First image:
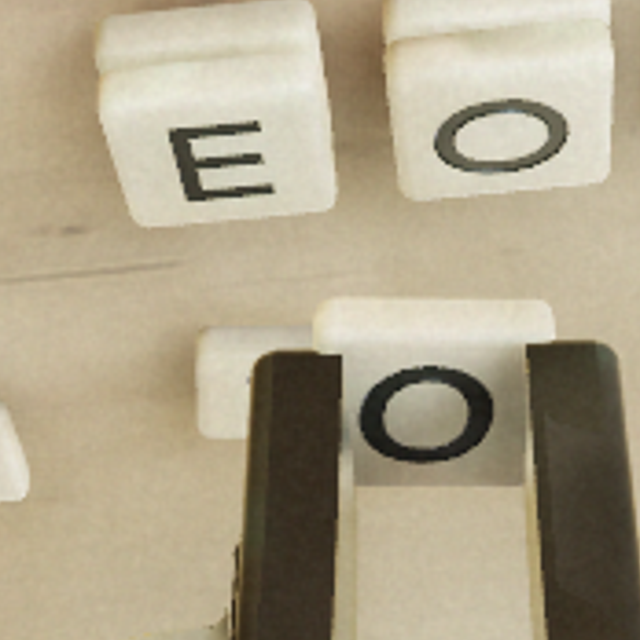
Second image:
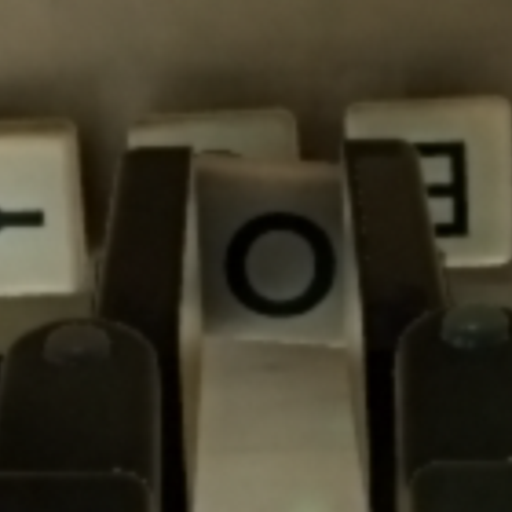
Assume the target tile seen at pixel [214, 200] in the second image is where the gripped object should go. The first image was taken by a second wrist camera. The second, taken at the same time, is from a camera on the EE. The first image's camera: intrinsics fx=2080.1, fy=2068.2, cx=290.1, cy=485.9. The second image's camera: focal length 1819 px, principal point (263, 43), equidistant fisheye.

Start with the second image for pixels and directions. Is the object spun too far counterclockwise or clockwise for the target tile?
Clockwise
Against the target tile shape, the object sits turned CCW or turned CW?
CW
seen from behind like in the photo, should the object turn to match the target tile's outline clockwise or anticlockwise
anticlockwise
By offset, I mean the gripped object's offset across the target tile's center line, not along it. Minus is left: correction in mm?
-8.2 mm
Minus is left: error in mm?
8.2 mm
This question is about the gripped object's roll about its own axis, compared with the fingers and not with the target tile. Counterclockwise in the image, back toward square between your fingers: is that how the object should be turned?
Yes
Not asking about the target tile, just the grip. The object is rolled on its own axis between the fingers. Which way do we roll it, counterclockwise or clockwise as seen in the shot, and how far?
Counterclockwise, 6°
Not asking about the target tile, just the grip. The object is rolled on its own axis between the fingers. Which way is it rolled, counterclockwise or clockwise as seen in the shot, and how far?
Clockwise, 6°
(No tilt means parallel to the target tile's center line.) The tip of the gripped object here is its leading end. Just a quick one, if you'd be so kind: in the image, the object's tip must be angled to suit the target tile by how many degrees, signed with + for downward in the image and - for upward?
+14°
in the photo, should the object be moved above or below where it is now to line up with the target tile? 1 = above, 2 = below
2
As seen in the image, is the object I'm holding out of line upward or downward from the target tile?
upward
